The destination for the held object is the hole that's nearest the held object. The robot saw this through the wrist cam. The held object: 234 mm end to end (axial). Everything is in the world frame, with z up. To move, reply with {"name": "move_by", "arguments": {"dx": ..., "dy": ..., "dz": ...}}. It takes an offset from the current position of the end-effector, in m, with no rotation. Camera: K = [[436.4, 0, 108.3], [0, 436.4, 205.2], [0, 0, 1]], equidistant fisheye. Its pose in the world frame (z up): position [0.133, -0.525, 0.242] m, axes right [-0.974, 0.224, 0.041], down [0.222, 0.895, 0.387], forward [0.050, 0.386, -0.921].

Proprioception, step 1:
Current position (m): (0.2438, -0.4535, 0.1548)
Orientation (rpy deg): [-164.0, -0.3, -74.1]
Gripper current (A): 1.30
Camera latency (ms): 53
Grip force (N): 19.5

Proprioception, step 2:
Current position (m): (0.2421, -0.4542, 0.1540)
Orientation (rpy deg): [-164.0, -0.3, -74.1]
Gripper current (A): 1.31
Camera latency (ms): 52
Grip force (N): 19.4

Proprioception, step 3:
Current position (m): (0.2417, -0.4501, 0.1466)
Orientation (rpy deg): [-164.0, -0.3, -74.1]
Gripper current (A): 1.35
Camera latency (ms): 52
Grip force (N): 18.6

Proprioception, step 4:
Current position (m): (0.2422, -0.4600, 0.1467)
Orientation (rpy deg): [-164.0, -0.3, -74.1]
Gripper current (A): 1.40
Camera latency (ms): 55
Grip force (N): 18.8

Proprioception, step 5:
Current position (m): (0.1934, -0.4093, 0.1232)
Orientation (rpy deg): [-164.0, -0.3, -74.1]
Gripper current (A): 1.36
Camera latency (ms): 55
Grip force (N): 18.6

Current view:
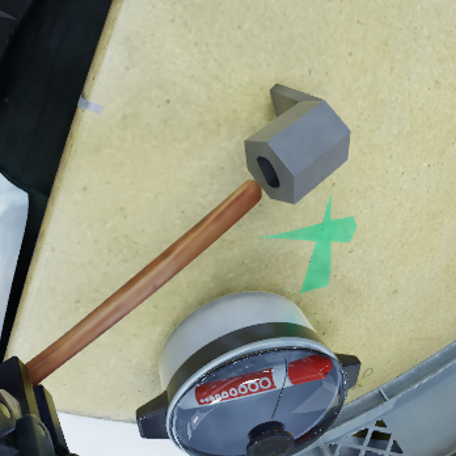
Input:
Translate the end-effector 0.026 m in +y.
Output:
{"name": "move_by", "arguments": {"dx": 0.0000, "dy": 0.0260, "dz": 0.0000}}

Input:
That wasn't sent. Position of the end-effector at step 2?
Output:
(0.2421, -0.4542, 0.1540)
